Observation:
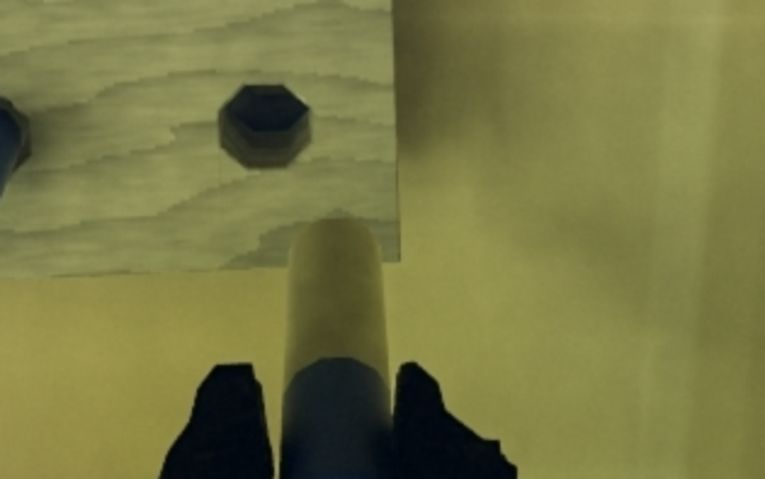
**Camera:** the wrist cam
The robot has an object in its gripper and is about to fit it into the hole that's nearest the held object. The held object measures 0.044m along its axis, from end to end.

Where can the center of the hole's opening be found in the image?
(265, 127)
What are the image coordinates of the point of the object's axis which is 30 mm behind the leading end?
(337, 425)
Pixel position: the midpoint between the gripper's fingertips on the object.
(336, 418)
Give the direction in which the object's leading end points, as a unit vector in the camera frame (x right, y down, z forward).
[-0.07, -0.29, 0.95]
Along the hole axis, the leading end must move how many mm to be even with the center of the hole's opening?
37.9 mm
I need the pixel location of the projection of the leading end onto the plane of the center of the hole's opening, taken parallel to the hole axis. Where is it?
(335, 109)
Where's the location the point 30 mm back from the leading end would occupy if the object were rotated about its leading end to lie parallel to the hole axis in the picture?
(334, 430)
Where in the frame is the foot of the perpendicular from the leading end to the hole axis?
(250, 280)
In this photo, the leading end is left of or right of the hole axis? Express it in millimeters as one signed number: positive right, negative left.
7.9
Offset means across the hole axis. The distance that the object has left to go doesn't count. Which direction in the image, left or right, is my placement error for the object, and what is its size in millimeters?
Right, 7.9 mm
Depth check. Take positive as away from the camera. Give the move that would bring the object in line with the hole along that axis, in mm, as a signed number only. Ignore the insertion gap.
+2.6
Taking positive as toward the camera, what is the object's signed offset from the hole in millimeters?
+2.6 mm
